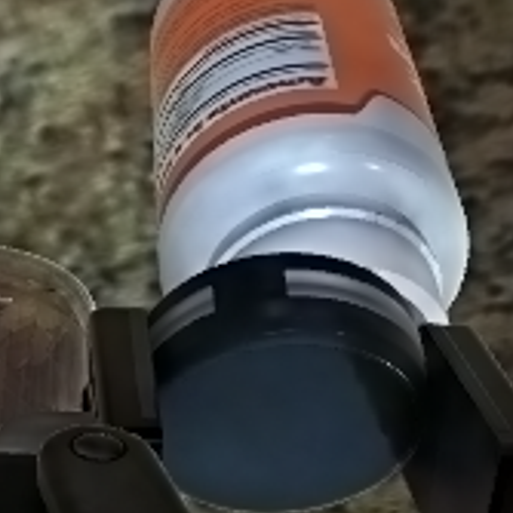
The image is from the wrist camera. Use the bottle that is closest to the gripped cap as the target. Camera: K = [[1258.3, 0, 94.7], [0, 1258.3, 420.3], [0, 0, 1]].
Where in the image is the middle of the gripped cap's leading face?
[273, 354]

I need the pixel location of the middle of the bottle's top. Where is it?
[329, 362]

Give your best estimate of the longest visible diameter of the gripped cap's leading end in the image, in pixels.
286 px

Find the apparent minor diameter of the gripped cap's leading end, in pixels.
189 px

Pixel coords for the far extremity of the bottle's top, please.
[341, 445]

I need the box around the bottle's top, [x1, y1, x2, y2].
[208, 265, 452, 446]

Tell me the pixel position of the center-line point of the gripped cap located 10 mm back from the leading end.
[280, 410]

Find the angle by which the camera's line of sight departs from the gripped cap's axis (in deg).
48°

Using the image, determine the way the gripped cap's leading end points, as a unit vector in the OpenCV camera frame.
[0.00, -0.77, 0.64]

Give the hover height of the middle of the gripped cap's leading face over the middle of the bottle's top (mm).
11.9 mm

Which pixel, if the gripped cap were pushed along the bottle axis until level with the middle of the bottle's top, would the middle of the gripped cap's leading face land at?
[266, 300]

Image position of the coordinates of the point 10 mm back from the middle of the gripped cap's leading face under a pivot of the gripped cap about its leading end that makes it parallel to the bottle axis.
[280, 404]

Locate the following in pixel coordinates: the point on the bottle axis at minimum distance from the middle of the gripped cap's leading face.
[339, 416]

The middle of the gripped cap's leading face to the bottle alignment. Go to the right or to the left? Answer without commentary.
Right

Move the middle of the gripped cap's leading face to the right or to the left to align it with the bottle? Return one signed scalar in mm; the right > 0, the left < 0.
7.7

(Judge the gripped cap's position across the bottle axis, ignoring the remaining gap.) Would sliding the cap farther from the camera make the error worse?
No

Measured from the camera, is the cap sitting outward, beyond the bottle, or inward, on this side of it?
Inward

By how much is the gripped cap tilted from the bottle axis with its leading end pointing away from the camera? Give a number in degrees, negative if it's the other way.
-7

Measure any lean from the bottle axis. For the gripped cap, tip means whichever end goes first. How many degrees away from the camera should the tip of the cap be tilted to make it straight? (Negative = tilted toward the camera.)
7°
